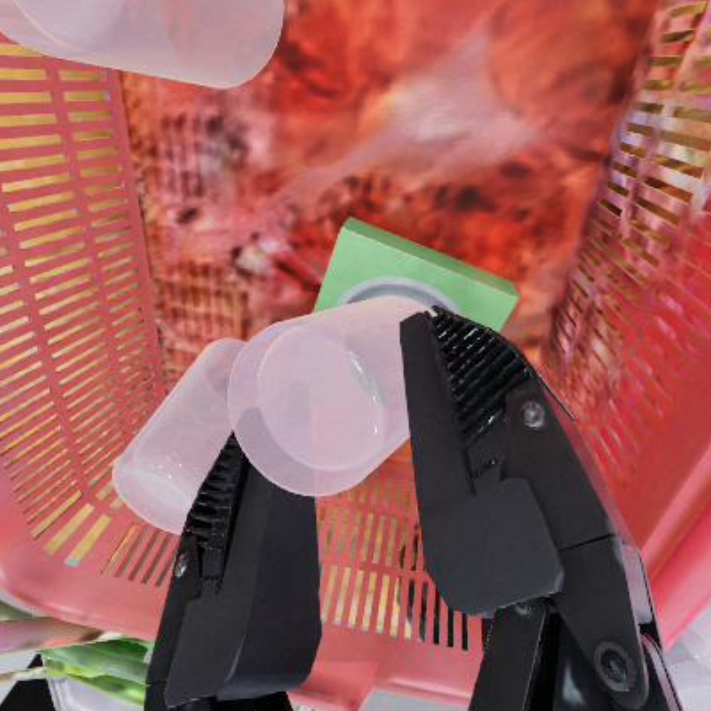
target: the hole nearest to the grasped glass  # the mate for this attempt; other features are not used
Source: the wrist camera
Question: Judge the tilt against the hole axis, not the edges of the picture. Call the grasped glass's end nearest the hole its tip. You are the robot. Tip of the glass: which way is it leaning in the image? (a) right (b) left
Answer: a

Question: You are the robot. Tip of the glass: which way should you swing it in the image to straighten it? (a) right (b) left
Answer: b

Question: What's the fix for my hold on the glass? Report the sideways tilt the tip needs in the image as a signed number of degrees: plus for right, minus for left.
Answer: -17°

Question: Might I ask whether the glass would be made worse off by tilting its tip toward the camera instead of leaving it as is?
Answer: No

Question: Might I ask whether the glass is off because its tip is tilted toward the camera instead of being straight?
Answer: No
